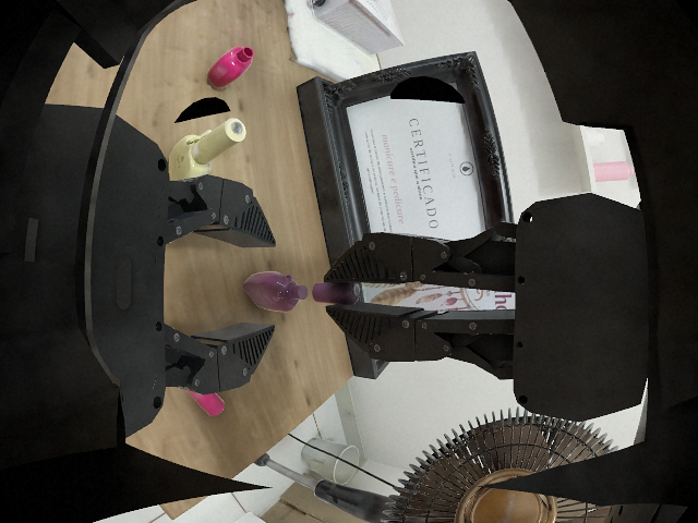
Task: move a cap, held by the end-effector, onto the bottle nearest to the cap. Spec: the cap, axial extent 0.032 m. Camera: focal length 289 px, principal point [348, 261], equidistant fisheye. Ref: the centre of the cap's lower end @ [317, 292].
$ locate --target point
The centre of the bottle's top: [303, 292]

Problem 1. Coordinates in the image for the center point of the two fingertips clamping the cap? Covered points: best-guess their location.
[340, 292]
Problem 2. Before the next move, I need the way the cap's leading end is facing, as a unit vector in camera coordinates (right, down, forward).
[-0.86, 0.05, 0.51]
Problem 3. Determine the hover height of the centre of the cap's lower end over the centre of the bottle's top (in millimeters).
15.1 mm
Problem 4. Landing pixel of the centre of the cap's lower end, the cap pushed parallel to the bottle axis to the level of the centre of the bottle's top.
[303, 292]
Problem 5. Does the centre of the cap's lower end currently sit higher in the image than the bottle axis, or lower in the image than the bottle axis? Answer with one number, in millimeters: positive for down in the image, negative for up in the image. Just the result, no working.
-0.1
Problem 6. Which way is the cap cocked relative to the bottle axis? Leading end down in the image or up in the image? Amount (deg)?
0 degrees
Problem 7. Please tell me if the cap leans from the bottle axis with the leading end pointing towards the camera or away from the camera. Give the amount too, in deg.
Towards, 3 degrees
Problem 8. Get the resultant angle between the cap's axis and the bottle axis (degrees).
3 degrees
